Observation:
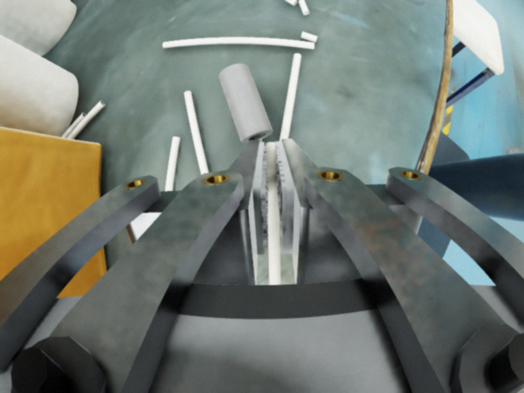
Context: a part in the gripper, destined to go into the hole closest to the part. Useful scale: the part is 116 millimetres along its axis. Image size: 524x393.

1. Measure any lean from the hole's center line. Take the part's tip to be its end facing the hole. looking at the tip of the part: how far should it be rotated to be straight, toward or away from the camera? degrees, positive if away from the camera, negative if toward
-10°
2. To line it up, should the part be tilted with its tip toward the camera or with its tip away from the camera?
Tilt it 10° with its tip toward the camera.
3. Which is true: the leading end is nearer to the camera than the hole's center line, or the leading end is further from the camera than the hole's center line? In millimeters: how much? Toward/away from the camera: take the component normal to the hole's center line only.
Hard to tell from this view: probably between 8.0 mm nearer and 2.0 mm further. I'd look again from closer, or from another side.
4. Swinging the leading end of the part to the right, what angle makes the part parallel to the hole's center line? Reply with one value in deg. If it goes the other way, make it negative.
-17
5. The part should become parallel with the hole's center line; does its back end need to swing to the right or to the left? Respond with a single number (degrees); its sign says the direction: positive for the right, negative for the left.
17
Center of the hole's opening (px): (257, 137)
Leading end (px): (271, 143)
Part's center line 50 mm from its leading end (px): (274, 249)
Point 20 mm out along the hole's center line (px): (270, 173)
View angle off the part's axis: 70°
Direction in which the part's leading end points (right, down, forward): [-0.03, -0.99, 0.11]
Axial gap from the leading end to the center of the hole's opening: 6.9 mm
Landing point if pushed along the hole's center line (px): (266, 130)
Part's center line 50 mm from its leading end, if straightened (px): (304, 240)
